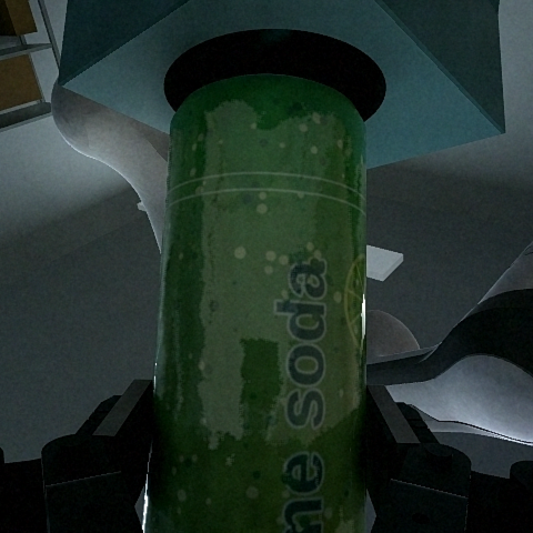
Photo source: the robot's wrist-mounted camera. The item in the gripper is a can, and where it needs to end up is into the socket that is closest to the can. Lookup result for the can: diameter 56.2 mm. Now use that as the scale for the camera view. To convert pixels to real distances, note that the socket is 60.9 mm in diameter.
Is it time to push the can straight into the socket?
No. Move the can 7.5 mm nearer to the camera. Then push it straight in.

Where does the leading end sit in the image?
[268, 115]

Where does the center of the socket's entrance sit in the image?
[273, 98]

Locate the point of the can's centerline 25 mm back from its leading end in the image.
[265, 196]

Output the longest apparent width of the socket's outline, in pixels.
222

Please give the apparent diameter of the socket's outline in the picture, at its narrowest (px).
116

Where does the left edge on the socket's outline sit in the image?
[165, 96]

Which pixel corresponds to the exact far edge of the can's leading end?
[267, 148]

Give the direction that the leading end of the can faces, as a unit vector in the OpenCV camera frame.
[0.04, -0.98, 0.18]

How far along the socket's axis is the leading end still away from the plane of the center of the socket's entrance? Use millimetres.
1.1 mm

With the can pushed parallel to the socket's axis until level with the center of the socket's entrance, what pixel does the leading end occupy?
[268, 111]
